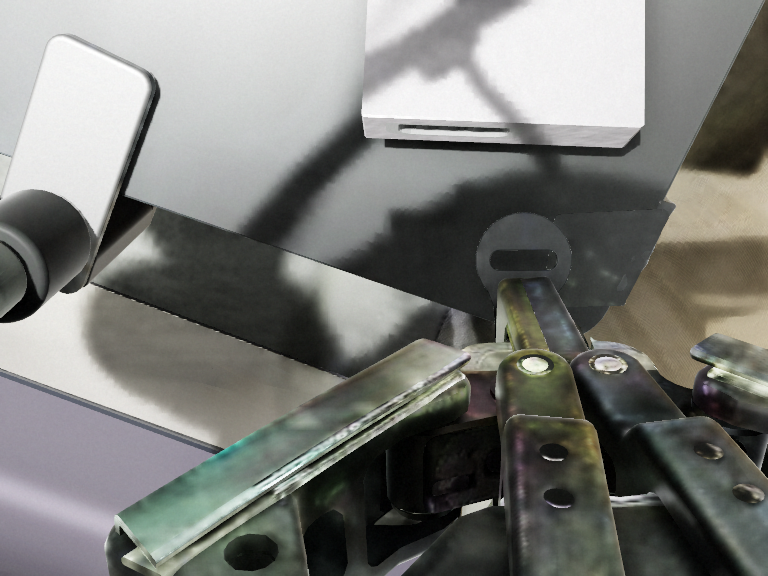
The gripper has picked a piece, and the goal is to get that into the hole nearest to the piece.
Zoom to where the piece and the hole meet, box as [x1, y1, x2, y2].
[328, 0, 768, 440]
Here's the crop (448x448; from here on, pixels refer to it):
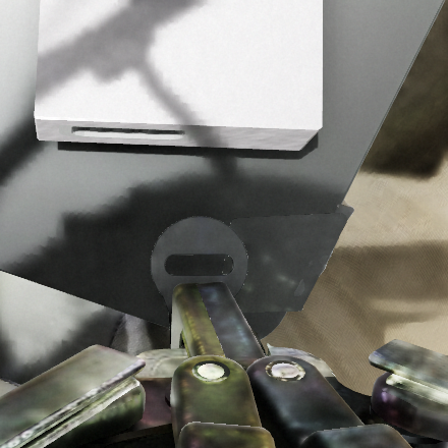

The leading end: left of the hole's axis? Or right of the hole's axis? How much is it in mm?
right, 16.5 mm

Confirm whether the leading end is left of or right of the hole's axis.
right

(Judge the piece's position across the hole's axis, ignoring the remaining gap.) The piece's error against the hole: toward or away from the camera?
Toward

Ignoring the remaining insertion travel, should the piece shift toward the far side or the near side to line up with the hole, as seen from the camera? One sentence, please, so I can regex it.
It should shift toward the far side.

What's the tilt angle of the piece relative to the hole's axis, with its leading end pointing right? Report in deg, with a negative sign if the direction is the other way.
-2

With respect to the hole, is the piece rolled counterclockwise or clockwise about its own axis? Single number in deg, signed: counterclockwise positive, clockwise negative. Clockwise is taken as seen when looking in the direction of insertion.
5

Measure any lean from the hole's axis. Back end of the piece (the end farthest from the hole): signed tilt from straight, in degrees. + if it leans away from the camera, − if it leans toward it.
8°

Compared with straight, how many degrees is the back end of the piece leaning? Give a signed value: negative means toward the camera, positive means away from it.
+8°
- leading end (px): (198, 215)
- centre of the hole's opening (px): (127, 133)
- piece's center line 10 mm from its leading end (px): (198, 261)
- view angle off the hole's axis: 71°
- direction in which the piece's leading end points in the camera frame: [0.00, -1.00, 0.00]
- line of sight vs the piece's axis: 85°
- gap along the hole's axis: 20.8 mm
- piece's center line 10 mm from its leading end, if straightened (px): (197, 260)
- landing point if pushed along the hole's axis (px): (201, 124)
